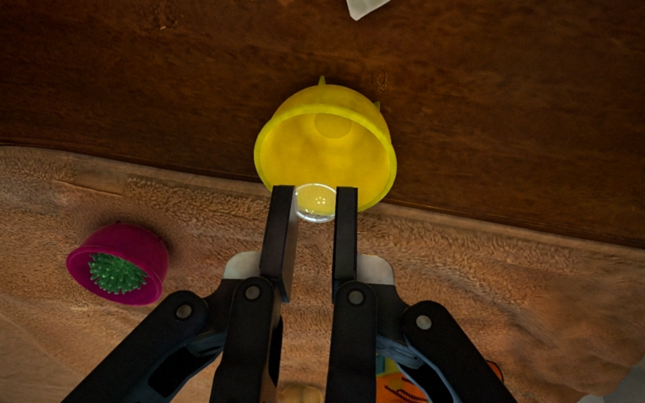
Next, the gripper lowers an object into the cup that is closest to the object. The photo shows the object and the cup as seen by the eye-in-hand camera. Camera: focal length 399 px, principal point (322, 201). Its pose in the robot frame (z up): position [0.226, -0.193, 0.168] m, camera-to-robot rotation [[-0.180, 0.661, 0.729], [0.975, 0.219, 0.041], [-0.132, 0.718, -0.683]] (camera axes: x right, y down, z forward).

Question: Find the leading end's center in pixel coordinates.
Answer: (316, 197)
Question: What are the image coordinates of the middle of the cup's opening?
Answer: (323, 168)
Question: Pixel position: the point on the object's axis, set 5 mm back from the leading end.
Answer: (315, 207)
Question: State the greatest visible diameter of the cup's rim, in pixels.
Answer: 132
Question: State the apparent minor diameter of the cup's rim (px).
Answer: 98
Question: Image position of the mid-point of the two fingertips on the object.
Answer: (317, 203)
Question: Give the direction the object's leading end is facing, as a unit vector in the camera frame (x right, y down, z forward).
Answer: [0.06, -0.77, 0.64]
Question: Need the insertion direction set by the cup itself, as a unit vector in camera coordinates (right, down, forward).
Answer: [0.13, -0.72, 0.68]
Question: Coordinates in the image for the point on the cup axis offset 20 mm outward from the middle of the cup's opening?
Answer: (316, 203)
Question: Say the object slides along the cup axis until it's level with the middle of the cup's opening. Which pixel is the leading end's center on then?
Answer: (324, 159)
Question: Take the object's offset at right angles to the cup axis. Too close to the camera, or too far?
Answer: Too close.
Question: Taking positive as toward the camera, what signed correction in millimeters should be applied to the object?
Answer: -4.9 mm
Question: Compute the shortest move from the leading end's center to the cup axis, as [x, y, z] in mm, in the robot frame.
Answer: [4.9, 0.6, 0.0]
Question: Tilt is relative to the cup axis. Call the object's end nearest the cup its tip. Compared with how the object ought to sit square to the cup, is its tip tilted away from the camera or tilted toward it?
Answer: Toward it
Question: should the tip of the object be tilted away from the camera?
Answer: yes
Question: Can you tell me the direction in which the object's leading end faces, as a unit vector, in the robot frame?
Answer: [-0.05, -0.08, -1.00]
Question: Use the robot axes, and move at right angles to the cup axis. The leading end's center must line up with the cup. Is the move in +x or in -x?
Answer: +x
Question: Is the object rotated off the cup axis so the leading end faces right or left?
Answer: Left
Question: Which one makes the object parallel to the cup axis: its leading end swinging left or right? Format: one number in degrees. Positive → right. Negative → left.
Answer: +4
